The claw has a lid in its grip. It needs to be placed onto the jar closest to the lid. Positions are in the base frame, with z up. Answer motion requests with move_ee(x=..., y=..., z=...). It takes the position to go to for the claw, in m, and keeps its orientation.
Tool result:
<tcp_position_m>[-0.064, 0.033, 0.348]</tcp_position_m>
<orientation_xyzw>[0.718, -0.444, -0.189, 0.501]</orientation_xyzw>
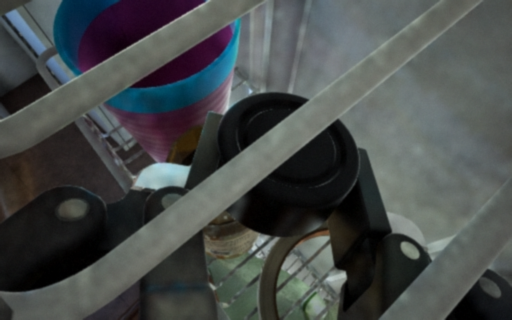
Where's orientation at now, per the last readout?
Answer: [0.718, -0.444, -0.189, 0.501]

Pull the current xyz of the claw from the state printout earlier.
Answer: [-0.064, 0.033, 0.348]
